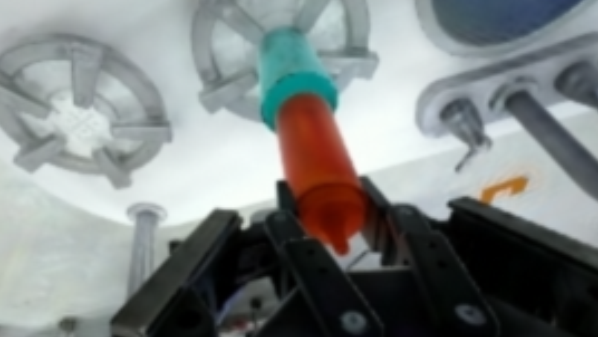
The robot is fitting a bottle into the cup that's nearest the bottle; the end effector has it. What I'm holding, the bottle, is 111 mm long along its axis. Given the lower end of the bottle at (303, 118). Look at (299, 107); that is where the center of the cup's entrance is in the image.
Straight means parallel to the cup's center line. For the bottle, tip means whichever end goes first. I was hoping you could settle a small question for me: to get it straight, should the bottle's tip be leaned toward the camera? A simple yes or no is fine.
Yes
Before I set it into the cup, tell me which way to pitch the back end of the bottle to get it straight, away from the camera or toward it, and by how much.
Away from the camera by 12°
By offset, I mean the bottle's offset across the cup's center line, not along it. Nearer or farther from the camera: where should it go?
nearer
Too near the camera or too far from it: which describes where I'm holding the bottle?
Too far from it.
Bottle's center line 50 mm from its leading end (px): (316, 162)
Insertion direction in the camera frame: [-0.12, -0.79, 0.60]
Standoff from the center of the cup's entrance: 4.0 mm
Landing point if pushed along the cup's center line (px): (301, 114)
